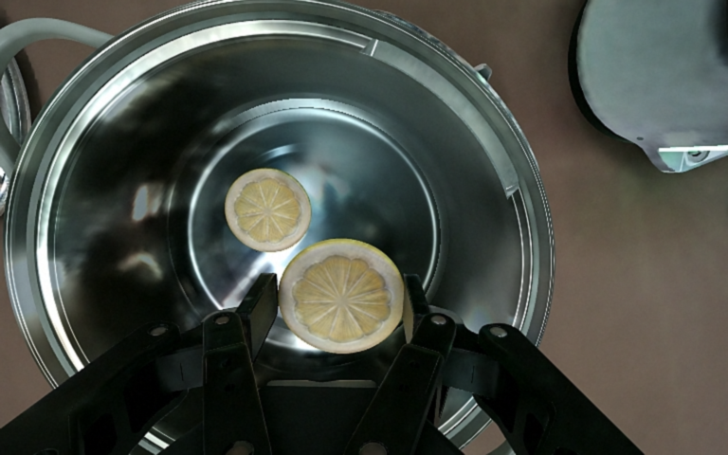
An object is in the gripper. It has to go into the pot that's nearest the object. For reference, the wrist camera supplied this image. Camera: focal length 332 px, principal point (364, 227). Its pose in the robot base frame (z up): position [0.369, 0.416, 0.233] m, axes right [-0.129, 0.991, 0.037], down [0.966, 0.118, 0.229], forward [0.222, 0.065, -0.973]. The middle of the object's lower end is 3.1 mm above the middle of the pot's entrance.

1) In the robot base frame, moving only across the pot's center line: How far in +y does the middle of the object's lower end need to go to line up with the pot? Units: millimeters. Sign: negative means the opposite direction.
-23.9

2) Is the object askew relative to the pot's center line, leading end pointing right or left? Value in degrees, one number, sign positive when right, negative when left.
0

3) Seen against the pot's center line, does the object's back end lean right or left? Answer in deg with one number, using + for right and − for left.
0

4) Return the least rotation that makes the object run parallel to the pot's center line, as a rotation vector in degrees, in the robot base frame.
[-1, -5, 0]

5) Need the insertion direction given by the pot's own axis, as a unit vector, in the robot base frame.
[0.00, 0.00, -1.00]

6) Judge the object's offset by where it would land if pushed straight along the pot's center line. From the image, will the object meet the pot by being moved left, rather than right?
Yes

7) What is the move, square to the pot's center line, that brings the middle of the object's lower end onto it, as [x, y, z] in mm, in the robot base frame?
[-0.4, -23.9, 0.0]

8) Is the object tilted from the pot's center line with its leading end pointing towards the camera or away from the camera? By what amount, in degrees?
5° towards

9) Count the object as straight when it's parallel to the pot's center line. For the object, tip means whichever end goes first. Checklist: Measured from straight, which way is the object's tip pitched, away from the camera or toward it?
The tip is pitched 5° toward the camera.

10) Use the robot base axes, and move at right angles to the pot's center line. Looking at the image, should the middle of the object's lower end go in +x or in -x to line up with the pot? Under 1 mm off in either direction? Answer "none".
none

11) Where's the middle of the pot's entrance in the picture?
(293, 287)

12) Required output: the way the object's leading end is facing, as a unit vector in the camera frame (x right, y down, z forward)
[-0.01, -0.31, 0.95]

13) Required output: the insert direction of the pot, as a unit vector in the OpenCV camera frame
[-0.04, -0.23, 0.97]

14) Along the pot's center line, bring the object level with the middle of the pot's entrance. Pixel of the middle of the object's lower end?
(342, 293)

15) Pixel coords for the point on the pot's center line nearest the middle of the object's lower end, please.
(292, 290)
